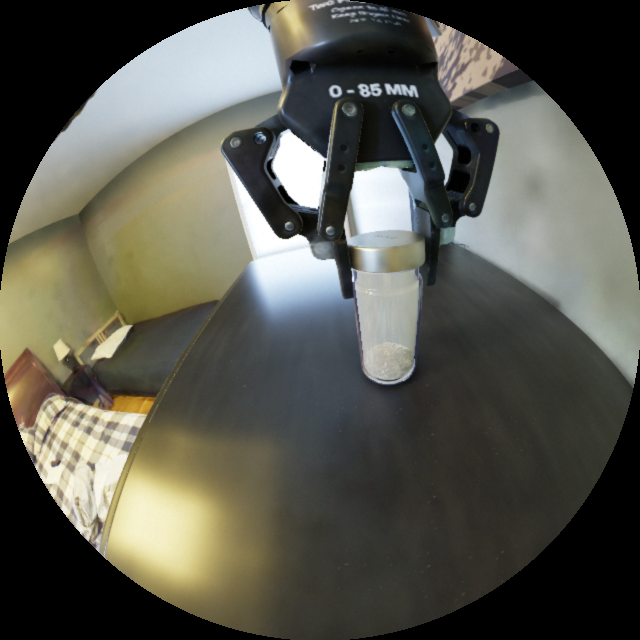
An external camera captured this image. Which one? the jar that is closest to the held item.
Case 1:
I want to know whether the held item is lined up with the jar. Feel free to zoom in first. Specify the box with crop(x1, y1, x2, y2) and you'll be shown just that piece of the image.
crop(310, 200, 450, 340)
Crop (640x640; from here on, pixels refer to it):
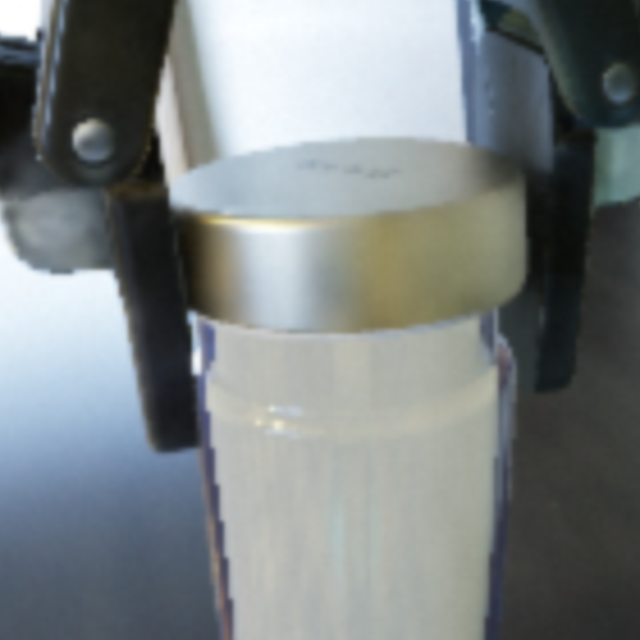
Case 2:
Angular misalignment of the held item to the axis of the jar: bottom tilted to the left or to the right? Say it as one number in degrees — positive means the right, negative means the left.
+1
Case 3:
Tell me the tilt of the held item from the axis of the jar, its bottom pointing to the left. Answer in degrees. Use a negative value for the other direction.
-1
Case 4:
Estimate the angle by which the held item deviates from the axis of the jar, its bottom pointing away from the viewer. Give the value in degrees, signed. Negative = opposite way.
-1
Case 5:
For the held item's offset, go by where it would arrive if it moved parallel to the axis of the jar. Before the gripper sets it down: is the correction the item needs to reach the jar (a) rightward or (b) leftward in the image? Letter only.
b
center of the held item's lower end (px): [351, 275]
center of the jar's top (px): [349, 346]
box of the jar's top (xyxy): [193, 290, 509, 420]
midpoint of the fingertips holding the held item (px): [351, 402]
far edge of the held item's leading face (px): [347, 228]
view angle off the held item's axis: 72°
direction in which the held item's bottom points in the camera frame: [0.20, 0.83, 0.52]
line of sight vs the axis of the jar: 67°
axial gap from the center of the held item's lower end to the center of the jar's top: 10.1 mm
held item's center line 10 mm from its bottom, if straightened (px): [345, 199]
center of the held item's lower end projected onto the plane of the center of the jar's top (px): [356, 348]
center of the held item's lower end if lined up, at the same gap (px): [343, 274]
